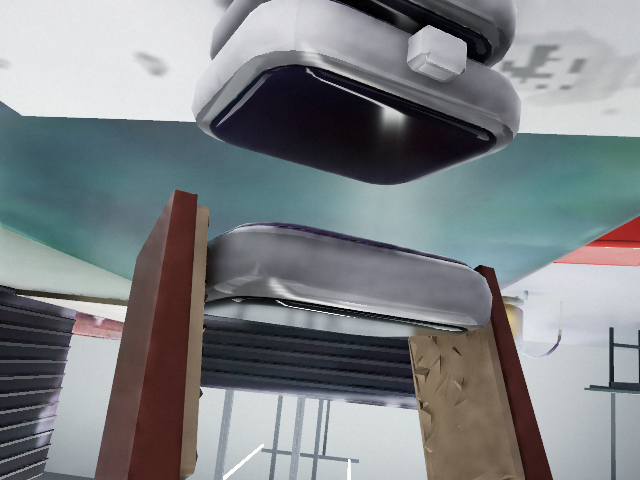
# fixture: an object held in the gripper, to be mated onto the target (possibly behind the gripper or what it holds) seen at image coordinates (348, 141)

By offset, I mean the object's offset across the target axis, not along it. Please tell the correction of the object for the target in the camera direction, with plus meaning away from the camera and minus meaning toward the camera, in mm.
-9.3 mm

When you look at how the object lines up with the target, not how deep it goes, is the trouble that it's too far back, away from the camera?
Yes

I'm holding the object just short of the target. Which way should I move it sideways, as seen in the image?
Right.

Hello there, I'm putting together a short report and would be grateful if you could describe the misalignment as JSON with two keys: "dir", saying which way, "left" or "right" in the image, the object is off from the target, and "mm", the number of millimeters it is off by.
{"dir": "left", "mm": 1.1}
